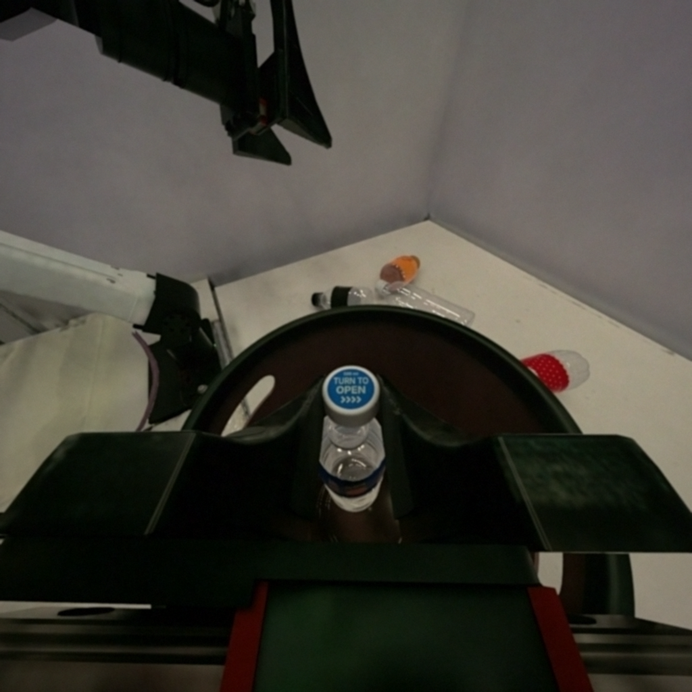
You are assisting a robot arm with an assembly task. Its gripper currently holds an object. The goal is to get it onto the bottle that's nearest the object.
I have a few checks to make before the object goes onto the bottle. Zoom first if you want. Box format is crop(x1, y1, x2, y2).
crop(300, 360, 410, 470)
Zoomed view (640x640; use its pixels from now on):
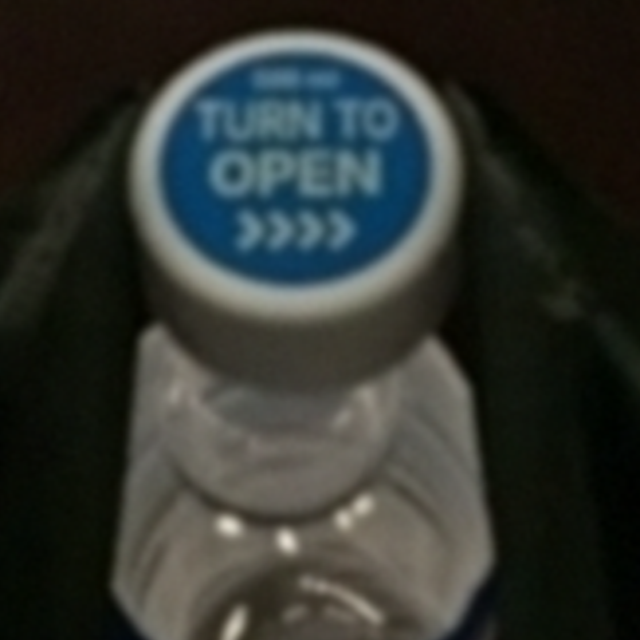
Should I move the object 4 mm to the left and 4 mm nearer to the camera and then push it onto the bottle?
No. That move goes the wrong way. Move the object 4 mm to the left and 4 mm further from the camera. Then slide it straight on.
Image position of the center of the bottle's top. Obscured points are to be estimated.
[273, 339]
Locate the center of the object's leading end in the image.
[299, 245]
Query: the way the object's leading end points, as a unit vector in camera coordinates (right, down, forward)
[0.04, 0.67, 0.74]
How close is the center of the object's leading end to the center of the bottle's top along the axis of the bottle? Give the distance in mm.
30 mm
